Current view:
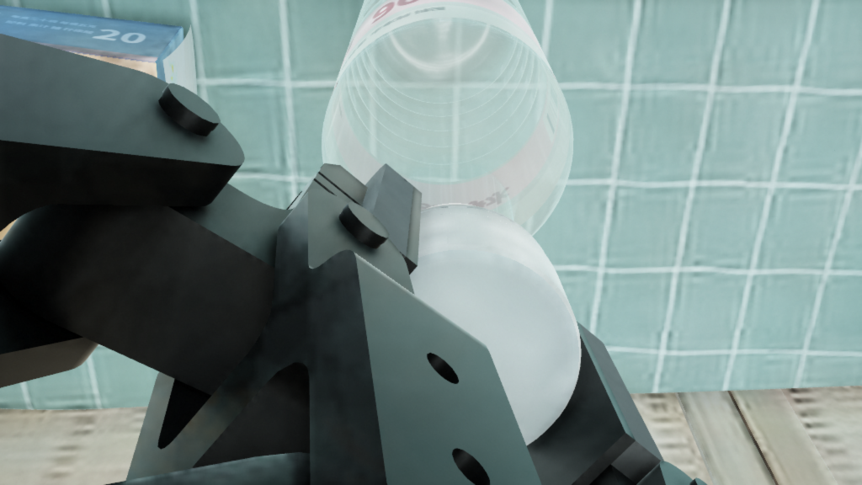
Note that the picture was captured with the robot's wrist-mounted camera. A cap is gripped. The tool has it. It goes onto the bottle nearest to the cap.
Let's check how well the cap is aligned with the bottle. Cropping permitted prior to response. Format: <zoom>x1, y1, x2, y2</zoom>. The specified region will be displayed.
<zoom>250, 0, 730, 480</zoom>
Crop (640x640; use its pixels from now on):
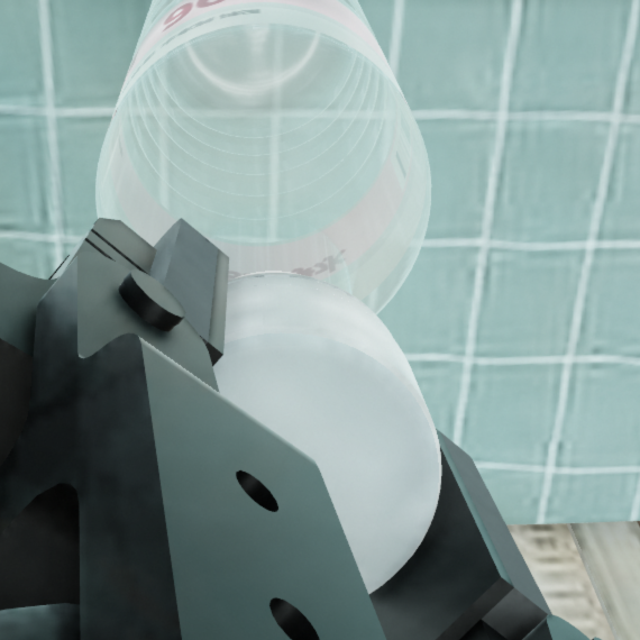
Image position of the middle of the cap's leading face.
(273, 403)
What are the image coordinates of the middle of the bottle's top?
(271, 352)
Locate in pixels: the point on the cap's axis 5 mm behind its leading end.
(275, 419)
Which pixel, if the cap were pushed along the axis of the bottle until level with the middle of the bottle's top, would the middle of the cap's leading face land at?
(267, 282)
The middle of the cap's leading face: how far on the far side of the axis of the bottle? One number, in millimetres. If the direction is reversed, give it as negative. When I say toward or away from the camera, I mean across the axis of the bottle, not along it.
-11.1
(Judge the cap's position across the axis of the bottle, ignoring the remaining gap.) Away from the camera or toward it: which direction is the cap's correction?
Away from the camera.
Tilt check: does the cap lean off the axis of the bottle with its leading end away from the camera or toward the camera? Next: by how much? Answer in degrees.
away, 11 deg
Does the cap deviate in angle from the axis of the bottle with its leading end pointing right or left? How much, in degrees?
left, 1 deg
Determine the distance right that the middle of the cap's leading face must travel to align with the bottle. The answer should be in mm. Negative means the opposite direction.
+0.1
